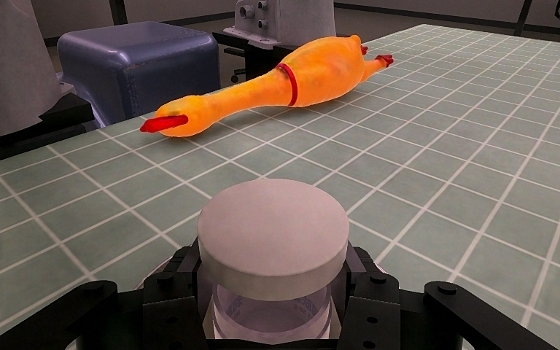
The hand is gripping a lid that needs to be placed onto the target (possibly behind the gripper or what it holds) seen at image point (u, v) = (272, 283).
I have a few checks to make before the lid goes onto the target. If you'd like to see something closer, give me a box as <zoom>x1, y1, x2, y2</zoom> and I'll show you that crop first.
<zoom>160, 120, 380, 340</zoom>
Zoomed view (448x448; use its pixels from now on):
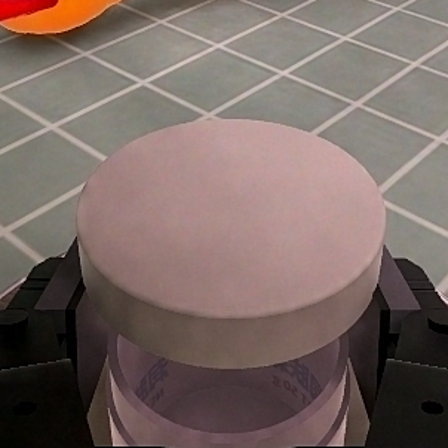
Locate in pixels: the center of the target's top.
(228, 333)
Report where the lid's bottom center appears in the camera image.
(231, 249)
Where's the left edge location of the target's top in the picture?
(107, 333)
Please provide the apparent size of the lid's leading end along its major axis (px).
297 px
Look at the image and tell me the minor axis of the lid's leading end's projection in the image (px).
205 px
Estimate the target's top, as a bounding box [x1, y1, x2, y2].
[108, 251, 349, 440]
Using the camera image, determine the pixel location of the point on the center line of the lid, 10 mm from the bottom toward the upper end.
(231, 205)
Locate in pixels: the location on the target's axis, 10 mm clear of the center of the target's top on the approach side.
(229, 295)
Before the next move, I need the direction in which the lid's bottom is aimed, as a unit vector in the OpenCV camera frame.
[-0.02, 0.85, 0.52]
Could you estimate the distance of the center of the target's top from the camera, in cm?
14.8 cm
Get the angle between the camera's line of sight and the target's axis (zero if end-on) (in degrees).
42°
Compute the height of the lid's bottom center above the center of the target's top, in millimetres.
18 mm
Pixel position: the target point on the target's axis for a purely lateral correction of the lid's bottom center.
(229, 262)
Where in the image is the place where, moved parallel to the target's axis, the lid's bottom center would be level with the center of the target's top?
(230, 320)
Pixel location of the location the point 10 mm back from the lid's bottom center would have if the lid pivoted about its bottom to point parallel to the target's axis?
(231, 205)
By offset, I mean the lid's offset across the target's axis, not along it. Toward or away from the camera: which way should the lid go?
Toward the camera
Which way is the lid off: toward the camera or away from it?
Away from the camera, 3 mm.
